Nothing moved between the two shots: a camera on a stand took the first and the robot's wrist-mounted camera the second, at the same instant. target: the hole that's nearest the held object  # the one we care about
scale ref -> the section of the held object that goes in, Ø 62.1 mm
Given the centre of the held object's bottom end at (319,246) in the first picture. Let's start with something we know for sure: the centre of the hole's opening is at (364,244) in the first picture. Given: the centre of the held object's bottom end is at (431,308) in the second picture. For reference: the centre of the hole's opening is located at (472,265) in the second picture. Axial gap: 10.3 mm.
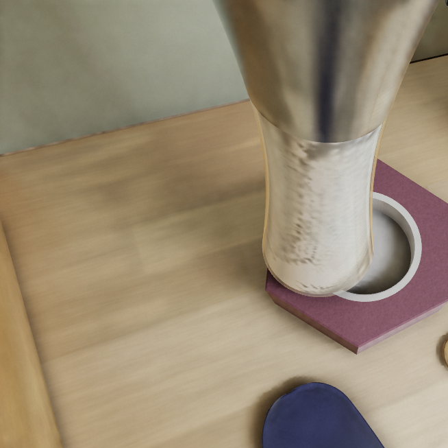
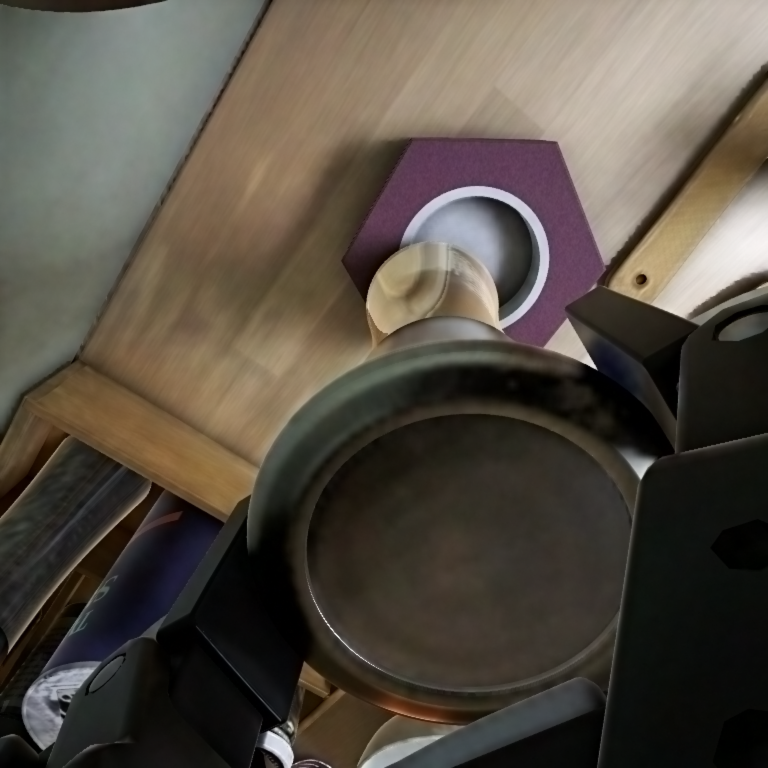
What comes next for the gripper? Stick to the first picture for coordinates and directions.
Swing the held object's tail end 3° left and 6° to the near side, pivoting on its leading end. Move the held object 25.7 mm right and 4.9 mm to the far side. Then guide it straight in.

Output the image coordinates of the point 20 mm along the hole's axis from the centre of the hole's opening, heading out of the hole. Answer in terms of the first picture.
(365,232)

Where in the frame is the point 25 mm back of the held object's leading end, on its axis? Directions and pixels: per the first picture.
(320,226)

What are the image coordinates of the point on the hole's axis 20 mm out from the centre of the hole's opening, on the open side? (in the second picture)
(477,276)

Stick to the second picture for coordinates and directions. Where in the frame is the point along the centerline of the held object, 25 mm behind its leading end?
(433,319)

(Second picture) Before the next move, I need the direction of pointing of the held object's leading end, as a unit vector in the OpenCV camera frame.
[0.06, -0.33, 0.94]

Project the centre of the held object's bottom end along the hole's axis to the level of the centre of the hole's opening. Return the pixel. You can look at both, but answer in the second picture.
(431,302)

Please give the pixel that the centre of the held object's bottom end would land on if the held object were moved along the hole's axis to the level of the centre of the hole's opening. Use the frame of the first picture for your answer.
(320,251)
